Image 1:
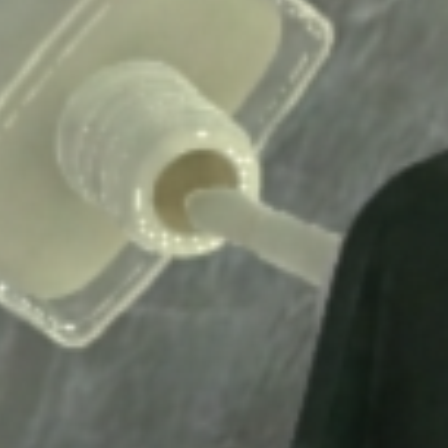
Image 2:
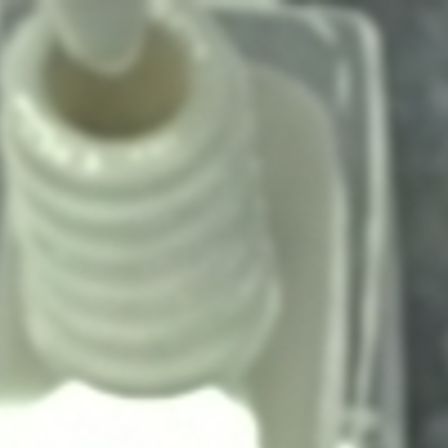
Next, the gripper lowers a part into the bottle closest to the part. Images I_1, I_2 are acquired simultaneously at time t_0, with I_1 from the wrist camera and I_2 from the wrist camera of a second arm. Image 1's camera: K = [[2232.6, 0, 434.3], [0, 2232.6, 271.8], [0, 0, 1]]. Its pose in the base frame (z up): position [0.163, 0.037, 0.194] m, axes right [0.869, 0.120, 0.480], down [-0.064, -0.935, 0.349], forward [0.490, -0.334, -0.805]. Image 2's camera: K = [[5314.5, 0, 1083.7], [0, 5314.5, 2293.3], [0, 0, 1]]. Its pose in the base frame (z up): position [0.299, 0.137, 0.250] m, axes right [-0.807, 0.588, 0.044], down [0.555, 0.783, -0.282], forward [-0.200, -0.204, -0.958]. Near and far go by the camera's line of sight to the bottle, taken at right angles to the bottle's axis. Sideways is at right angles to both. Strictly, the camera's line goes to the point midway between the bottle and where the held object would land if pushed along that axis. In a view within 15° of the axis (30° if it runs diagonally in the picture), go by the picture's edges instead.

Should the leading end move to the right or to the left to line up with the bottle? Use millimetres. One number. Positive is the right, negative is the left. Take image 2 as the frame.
0
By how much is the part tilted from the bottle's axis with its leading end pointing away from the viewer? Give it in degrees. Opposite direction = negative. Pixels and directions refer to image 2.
+7
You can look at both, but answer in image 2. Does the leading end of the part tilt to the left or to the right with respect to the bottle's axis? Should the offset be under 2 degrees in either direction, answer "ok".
right
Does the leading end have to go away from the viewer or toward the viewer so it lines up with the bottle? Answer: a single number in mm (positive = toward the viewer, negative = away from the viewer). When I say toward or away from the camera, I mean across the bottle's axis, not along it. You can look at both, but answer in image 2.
0
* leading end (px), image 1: [198, 200]
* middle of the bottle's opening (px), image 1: [196, 192]
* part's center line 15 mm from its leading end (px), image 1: [309, 252]
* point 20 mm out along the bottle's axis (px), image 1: [310, 286]
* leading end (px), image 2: [118, 50]
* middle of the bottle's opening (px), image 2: [117, 76]
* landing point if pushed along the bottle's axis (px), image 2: [121, 69]
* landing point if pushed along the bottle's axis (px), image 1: [191, 195]
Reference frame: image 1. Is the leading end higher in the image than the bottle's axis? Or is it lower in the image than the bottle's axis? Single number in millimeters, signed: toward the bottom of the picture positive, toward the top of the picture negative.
0
